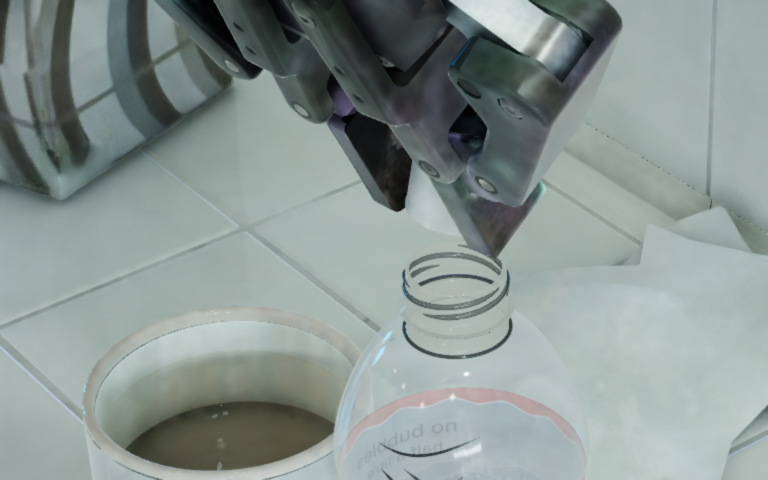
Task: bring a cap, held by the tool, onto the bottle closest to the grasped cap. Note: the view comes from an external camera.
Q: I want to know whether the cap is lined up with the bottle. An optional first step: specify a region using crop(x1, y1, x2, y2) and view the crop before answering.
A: crop(350, 150, 580, 380)
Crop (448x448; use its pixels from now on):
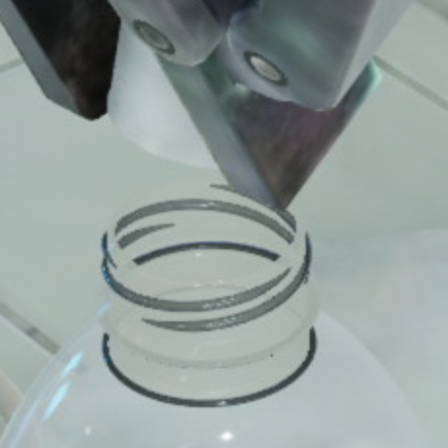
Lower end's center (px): (213, 119)
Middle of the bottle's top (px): (205, 227)
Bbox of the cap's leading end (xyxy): [106, 69, 319, 171]
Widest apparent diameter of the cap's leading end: 214 px
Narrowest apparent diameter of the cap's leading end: 98 px
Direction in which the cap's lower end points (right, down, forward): [-0.12, 0.88, 0.47]
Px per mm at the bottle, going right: 8.3
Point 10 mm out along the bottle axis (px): (203, 158)

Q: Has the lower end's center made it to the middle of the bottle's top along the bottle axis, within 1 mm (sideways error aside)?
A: No
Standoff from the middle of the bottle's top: 13 mm
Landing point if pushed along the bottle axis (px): (216, 207)

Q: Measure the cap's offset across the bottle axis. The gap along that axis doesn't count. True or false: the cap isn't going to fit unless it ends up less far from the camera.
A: True

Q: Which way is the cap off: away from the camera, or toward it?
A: away

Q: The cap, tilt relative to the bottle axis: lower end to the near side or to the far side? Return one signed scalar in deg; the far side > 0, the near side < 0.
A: -5

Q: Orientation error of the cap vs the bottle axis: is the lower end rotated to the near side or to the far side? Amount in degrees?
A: Near side, 5°

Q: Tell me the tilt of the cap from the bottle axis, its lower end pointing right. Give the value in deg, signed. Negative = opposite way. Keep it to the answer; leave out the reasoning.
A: -9

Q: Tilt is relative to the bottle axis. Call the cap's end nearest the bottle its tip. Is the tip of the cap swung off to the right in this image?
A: No.
